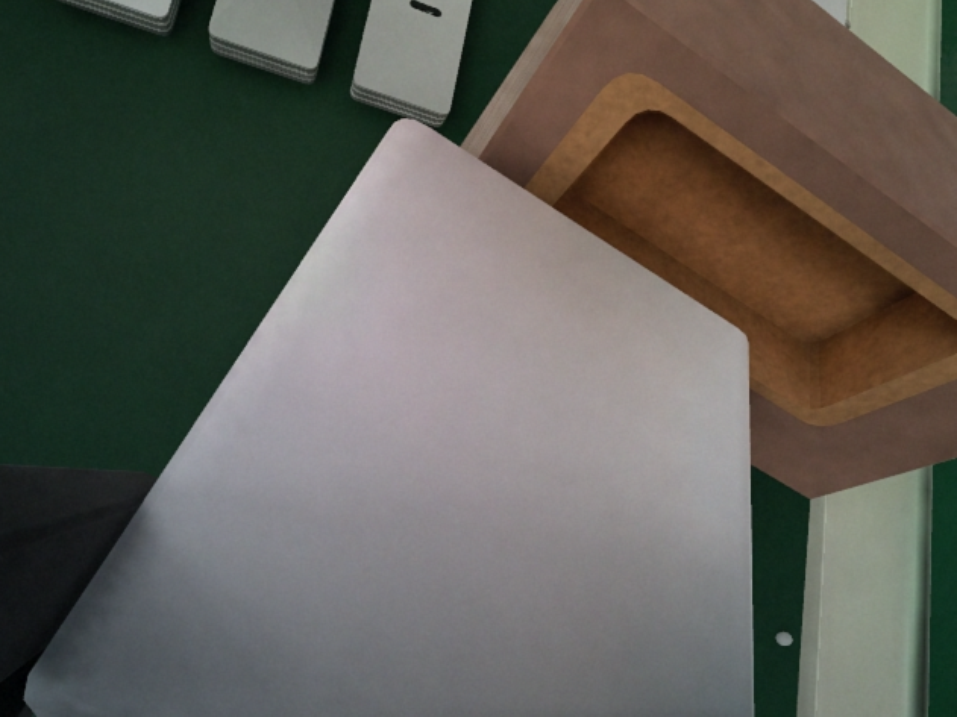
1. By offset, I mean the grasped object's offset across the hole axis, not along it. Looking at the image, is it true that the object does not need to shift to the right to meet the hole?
No
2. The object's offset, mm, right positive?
-26.5 mm
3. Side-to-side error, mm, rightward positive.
-26.5 mm
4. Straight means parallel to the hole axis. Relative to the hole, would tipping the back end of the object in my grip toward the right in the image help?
No
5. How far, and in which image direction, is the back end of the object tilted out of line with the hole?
2.6° to the right
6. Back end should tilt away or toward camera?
away
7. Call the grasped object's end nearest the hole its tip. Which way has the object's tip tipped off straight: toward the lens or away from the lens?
Away from the lens, by 3.4°.
